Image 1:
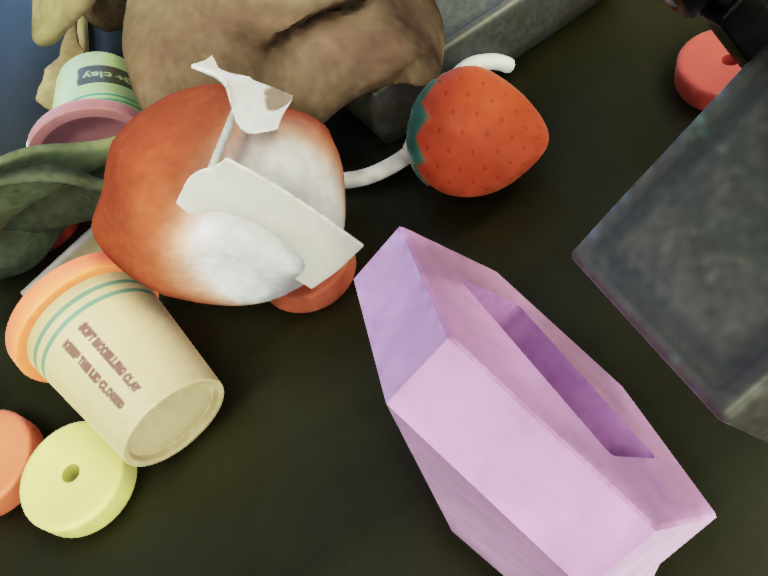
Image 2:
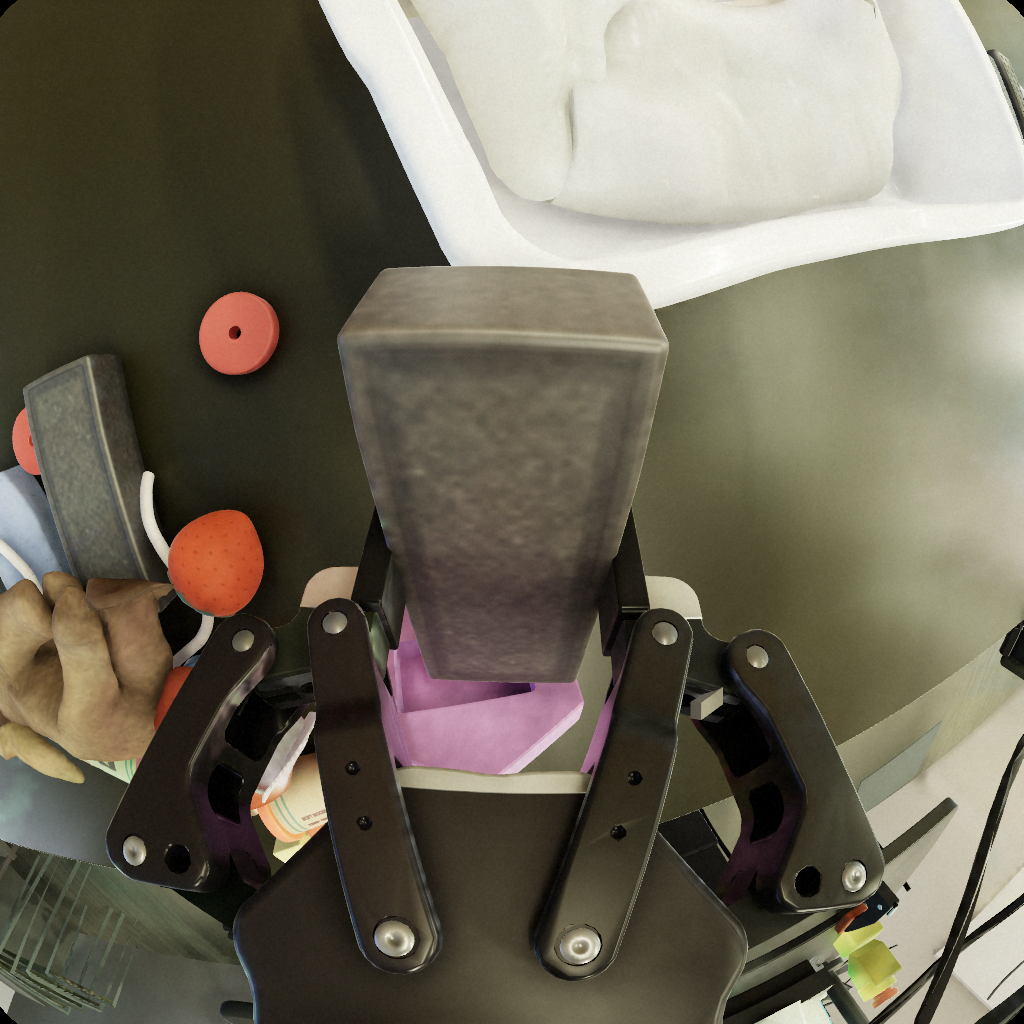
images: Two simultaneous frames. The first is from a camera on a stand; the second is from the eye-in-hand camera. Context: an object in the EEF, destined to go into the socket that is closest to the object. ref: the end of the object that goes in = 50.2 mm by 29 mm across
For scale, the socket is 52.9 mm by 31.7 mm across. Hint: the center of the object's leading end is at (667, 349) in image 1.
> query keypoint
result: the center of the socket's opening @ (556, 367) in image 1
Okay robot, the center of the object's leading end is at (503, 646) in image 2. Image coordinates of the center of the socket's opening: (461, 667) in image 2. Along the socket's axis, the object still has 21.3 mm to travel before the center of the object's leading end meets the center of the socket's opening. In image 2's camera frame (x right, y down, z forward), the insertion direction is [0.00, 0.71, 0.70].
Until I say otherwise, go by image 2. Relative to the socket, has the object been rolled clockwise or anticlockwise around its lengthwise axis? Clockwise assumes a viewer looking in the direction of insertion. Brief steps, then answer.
Across its leading end, its midline runs from (433, 643) to (574, 647)
Matched to the socket, that would run from (433, 657) to (571, 633)
So it's rolled about 13° clockwise
=> Clockwise

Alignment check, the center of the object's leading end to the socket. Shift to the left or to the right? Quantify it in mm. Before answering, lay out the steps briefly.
Leading end at (503, 646), socket at (461, 667)
Gap along the axis ≈ 21.3 mm
Pushed straight in, it lands at (504, 673)
Its miss has a component of 42.0 px to the right
Scale that way ≈ 2.58 px/mm
Offset = 42.0 / 2.58 = 16.3 mm
=> Left, 16.3 mm

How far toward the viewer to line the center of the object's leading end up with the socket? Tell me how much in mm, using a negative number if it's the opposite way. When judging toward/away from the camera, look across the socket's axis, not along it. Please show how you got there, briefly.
Image 2: leading end at (503, 646), socket at (461, 667)
Image 1: leading end at (667, 349), socket at (556, 367)
Let g be the gap along the axis, d the offset away from image 2's camera, and s the offset to the right in image 2
s ≈ 16.3 mm
In image 2 it looks 4.7 mm out along the axis: 0.46 g + 0.88 d - 0.08 s = 4.7
In image 1 it looks 18.7 mm out along the axis: 0.98 g + 0.18 d - 0.08 s = 18.7
Solving: g = 21.2 mm, d = -4.3 mm
=> -4.3

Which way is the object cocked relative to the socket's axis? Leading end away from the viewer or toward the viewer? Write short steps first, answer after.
If it were straight, the object would be seen about 30° from end-on
It's seen about 26° from end-on
Its back end leans 30 - 26 = 4° toward the viewer, so its leading end points away from the viewer
=> Away

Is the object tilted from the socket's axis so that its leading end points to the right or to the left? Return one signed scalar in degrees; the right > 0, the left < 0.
0

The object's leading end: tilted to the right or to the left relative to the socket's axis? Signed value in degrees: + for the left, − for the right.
0

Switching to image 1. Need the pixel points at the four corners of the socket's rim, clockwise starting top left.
(458, 278), (516, 302), (656, 458), (611, 455)

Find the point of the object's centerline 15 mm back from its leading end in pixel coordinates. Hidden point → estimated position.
(722, 296)

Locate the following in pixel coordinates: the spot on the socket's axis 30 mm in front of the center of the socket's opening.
(652, 274)

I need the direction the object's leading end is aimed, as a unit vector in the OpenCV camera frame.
[-0.60, 0.73, 0.33]

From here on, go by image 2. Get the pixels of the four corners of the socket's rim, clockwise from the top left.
(392, 643), (518, 623), (536, 690), (398, 713)

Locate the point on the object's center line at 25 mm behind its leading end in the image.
(503, 610)

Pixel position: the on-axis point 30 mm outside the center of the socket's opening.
(454, 627)

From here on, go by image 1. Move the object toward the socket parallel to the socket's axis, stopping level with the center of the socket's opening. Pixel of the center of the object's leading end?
(593, 418)
